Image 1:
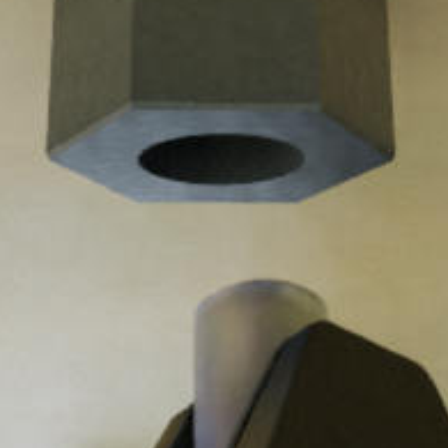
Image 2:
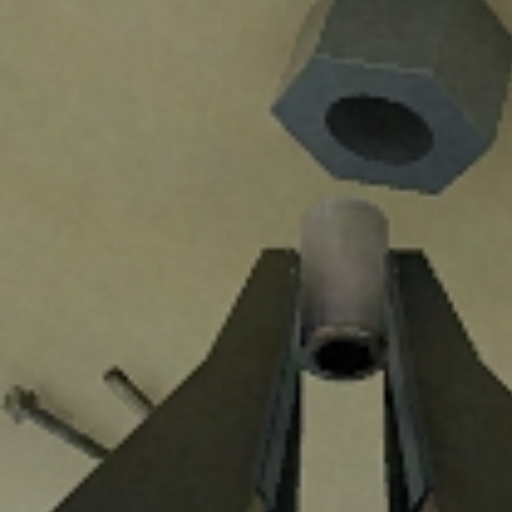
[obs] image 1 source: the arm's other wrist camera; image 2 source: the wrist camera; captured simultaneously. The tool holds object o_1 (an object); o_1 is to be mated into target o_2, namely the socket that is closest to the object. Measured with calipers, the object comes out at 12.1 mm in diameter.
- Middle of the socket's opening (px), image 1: (221, 160)
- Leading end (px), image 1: (260, 310)
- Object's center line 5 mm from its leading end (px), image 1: (262, 361)
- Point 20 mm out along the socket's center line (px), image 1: (221, 387)
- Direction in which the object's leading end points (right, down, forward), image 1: [-0.04, -0.70, 0.71]
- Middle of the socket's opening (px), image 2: (378, 130)
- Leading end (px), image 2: (343, 223)
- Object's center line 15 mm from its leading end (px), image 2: (343, 310)
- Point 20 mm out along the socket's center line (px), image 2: (340, 250)
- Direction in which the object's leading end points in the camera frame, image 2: [0.00, -0.69, 0.72]
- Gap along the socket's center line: 12.5 mm
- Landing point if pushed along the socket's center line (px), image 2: (367, 151)
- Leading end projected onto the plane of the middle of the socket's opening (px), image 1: (258, 175)
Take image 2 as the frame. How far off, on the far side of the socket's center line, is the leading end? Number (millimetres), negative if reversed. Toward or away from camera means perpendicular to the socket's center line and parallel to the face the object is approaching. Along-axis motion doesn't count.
+5.7
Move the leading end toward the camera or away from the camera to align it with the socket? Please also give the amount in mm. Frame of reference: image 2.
Toward, 5.7 mm
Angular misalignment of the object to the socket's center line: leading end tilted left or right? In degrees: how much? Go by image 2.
Left, 12.8 deg
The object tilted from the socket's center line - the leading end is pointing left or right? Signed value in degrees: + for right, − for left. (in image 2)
-12.8
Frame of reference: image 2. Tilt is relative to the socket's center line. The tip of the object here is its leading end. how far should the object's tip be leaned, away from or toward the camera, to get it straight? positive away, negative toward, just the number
-11.8°
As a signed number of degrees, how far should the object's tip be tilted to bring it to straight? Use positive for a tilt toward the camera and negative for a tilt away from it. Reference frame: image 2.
+11.8°
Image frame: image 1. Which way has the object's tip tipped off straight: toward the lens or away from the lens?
Away from the lens, by 17.3°.
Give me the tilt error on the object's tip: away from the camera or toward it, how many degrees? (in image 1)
Away from the camera, 17.3°
